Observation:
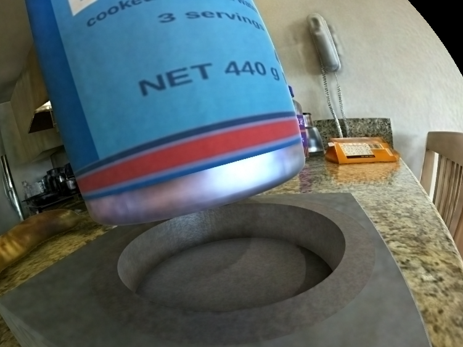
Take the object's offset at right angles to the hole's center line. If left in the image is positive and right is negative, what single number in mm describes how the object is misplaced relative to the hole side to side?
+7.9 mm
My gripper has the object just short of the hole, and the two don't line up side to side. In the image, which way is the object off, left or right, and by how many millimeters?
Left, 7.9 mm
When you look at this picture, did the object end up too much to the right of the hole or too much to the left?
left
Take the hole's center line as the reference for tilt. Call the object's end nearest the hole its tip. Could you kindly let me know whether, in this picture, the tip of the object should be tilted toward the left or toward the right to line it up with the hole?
The tip should be tilted toward the left.
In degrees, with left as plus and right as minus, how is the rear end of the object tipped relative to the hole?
+4°
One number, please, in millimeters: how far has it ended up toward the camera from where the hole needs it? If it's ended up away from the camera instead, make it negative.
-7.1 mm
